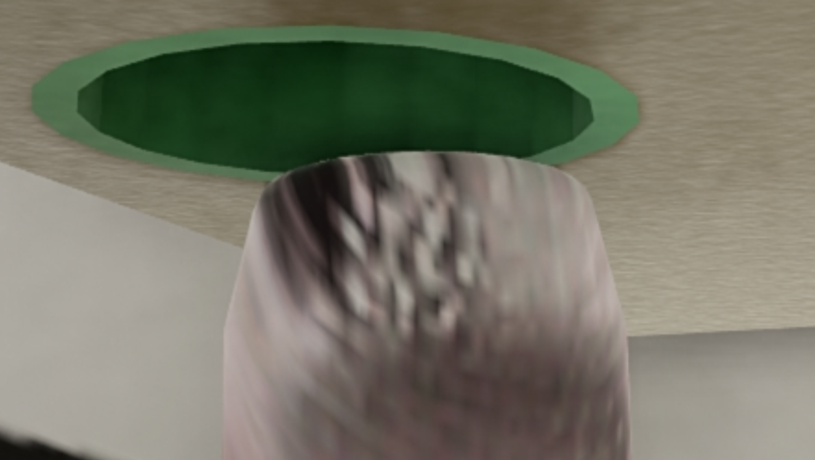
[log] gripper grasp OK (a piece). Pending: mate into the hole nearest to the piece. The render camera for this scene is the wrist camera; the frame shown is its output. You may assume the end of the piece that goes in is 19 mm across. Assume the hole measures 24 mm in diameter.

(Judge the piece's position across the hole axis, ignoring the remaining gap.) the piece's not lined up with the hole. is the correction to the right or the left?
to the left

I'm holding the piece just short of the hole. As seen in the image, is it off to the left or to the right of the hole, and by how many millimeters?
To the right, 4.3 mm

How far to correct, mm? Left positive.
4.3 mm

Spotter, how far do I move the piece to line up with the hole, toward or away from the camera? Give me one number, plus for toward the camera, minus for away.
+4.8 mm
